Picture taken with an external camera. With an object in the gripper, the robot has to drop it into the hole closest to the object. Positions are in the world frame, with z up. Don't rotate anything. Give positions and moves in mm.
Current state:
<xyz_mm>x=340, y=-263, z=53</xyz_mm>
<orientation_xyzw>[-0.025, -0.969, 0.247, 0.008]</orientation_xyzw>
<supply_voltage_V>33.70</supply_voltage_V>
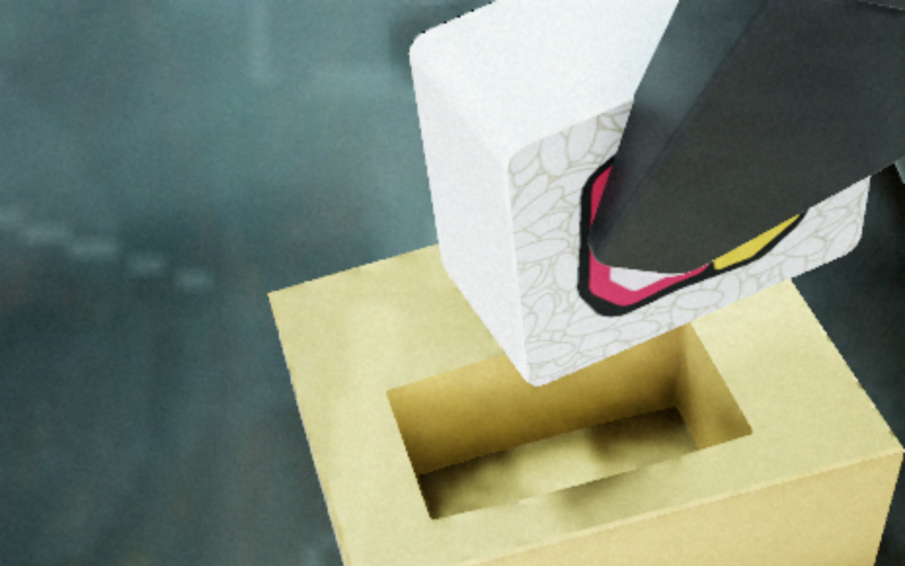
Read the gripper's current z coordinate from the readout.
53
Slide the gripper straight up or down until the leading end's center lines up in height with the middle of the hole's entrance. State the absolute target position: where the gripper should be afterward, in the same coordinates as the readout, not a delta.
x=340, y=-263, z=32
